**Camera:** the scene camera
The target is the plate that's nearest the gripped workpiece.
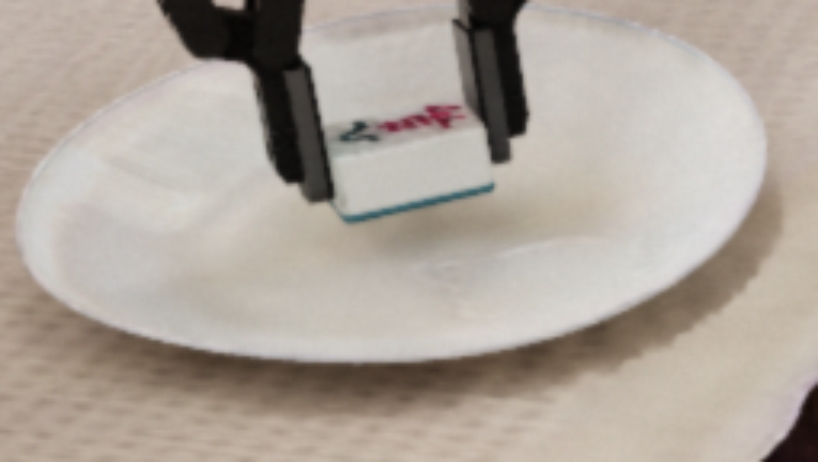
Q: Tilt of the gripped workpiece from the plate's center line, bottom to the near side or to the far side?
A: Near side
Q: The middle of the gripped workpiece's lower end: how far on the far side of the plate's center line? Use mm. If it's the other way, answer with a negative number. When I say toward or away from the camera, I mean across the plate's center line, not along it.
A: -0.4
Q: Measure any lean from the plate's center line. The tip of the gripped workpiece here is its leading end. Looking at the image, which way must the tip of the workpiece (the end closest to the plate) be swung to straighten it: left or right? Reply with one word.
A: left
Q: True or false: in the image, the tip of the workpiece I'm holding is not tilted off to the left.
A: True
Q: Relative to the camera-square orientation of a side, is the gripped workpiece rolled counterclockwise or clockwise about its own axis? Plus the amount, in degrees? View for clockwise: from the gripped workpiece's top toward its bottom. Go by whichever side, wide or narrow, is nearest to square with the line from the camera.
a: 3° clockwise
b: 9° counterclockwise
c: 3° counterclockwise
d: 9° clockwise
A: b
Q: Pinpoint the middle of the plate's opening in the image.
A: (403, 210)
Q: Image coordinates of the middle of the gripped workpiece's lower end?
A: (408, 192)
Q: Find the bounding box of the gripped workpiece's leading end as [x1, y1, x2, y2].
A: [319, 159, 498, 226]
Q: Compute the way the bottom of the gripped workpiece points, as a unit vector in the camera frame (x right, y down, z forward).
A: [0.14, 0.93, 0.33]
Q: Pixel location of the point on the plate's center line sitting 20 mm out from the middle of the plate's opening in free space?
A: (394, 143)
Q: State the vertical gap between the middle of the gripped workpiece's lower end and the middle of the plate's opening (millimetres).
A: 5.3
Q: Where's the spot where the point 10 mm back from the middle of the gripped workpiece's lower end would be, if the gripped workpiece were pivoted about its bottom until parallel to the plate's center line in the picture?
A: (403, 158)
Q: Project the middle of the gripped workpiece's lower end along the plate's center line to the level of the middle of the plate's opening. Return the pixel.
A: (410, 210)
